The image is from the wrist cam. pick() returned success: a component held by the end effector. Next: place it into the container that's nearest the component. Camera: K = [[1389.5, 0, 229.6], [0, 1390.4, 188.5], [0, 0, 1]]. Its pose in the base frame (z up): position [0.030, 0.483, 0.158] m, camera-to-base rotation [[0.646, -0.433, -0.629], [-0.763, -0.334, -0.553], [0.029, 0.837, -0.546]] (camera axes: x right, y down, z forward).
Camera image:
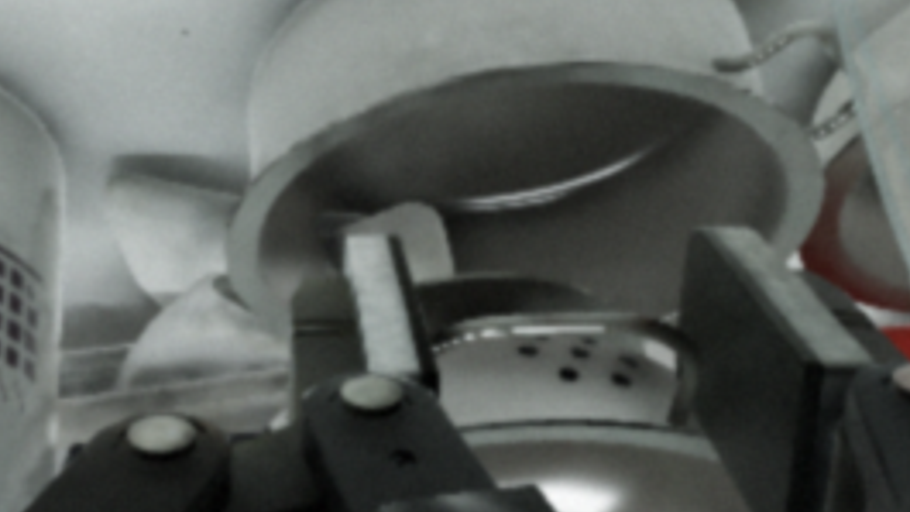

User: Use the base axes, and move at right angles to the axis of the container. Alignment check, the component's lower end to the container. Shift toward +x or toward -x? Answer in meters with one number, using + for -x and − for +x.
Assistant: -0.0092

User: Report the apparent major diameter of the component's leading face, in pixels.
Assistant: 347

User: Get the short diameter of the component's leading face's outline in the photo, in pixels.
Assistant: 192

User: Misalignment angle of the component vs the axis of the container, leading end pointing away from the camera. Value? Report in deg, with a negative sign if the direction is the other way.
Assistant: 9

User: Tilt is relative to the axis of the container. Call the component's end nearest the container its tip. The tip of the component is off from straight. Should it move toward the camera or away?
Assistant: toward

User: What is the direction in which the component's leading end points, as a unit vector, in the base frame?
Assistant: [-0.09, -0.12, -0.99]

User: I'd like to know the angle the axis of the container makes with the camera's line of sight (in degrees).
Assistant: 60

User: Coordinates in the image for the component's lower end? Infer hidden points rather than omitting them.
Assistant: [469, 378]

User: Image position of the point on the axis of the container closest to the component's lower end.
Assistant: [536, 368]

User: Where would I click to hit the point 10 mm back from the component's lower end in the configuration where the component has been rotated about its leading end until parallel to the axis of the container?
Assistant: [477, 435]

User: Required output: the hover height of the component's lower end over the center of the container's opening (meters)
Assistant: 0.0231

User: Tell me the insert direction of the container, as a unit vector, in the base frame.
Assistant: [0.00, 0.00, -1.00]

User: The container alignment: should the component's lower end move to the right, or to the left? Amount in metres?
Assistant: 0.0110 m right

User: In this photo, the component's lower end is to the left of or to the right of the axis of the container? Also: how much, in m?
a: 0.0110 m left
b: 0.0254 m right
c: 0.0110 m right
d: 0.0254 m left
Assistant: a

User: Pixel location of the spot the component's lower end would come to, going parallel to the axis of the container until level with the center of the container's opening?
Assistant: [453, 257]

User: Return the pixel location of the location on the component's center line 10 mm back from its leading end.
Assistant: [476, 431]

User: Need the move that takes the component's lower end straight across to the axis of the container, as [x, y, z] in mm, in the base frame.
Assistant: [9.2, -6.0, 0.0]

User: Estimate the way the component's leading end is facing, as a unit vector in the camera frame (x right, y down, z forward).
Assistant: [0.00, -0.75, 0.66]

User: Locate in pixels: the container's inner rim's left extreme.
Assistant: [258, 281]

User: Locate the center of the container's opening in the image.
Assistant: [516, 246]
